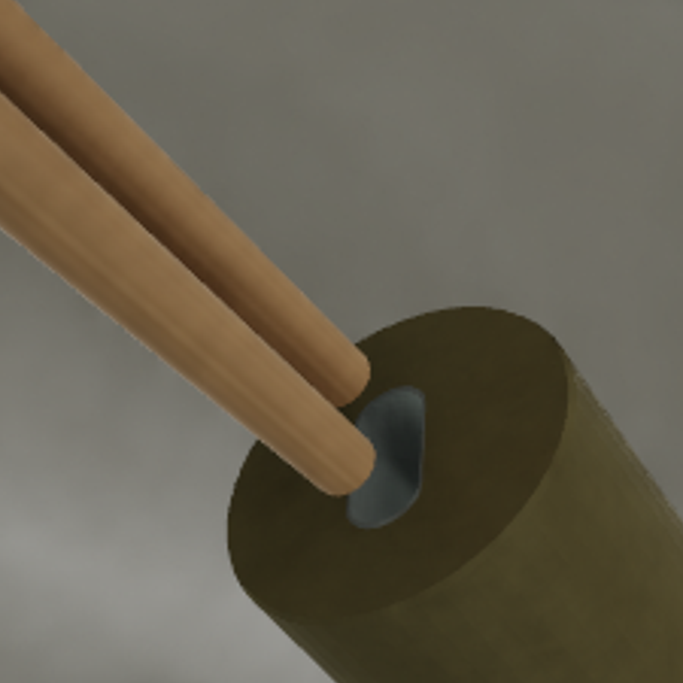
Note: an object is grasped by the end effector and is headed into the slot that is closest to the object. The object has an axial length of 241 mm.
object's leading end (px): (349, 427)
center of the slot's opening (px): (386, 455)
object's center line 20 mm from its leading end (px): (190, 282)
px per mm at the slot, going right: 13.0
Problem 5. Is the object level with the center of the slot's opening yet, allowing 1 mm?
no
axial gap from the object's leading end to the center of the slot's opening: 8.7 mm
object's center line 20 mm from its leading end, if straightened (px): (187, 238)
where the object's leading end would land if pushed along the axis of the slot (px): (410, 498)
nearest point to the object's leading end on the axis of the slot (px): (327, 385)
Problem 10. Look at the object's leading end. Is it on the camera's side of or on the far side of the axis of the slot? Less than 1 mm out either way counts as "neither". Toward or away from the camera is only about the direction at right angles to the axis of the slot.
camera's side
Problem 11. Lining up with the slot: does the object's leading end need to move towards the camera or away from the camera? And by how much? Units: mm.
5.9 mm away
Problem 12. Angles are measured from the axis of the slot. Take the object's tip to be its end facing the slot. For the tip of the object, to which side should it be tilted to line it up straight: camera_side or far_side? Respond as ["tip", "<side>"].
["tip", "camera_side"]
